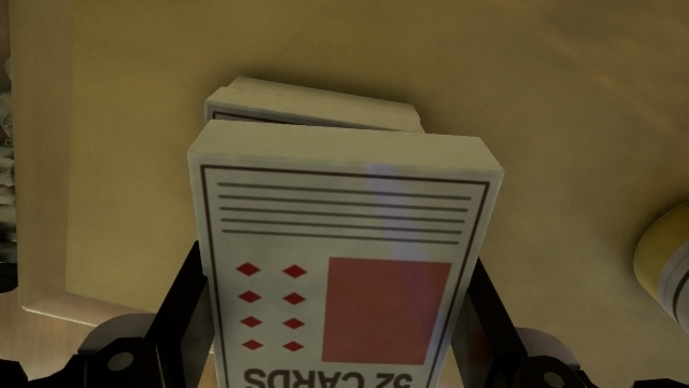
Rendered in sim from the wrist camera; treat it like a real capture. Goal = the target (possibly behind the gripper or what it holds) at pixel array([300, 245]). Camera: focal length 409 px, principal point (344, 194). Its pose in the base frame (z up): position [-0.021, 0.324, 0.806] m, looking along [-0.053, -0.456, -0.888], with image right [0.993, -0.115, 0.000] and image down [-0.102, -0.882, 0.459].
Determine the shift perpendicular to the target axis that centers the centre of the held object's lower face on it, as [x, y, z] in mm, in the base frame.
[-12.4, -2.2, 0.0]
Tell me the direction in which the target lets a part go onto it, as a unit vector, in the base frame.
[0.00, 0.00, -1.00]
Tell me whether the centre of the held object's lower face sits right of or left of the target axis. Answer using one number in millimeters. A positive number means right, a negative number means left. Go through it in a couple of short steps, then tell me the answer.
Leading end at (335, 269), target at (300, 245)
Gap along the axis ≈ 17.5 mm
Pushed straight on, it lands at (336, 236)
Its miss has a component of 34.4 px right
Scale that way ≈ 2.98 px/mm
Offset = 34.4 / 2.98 = 11.5 mm
=> 11.5
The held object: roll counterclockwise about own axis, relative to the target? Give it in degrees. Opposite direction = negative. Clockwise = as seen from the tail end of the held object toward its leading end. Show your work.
Across its leading end, its midline runs from (223, 264) to (443, 274)
Matched to the target, that would run from (223, 257) to (441, 281)
So it's rolled about 5° counterclockwise
=> 5
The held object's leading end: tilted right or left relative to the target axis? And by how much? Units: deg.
Left, 1°
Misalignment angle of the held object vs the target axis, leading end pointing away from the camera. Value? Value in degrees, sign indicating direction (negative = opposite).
-4
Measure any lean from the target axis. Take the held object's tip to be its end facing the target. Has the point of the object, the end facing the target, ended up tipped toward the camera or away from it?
Toward the camera
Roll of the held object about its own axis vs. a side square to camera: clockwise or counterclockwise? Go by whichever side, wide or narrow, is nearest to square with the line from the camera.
Clockwise
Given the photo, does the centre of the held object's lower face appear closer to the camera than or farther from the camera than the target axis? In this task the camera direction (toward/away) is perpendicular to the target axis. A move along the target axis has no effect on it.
Closer
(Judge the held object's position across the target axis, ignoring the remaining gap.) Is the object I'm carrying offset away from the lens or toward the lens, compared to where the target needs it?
It's offset toward the lens.
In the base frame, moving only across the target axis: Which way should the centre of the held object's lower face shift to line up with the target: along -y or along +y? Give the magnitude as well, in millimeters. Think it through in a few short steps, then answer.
Move right ≈ -11.6 mm, along [0.97, -0.23, 0.00]
Move farther from the camera ≈ 4.9 mm, along [-0.23, -0.97, 0.00]
y: -11.6 × -0.23 + 4.9 × -0.97 = -2.1 mm
=> -y, 2.1 mm
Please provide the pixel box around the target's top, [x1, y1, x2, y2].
[202, 98, 428, 351]
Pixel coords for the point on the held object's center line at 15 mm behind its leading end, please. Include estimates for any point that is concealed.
(334, 307)
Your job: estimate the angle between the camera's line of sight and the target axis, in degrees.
35°
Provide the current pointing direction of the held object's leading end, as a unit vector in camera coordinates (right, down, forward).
[-0.02, -0.52, 0.85]
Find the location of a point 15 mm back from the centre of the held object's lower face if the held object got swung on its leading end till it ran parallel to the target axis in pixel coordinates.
(333, 304)
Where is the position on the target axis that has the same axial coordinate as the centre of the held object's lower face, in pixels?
(295, 279)
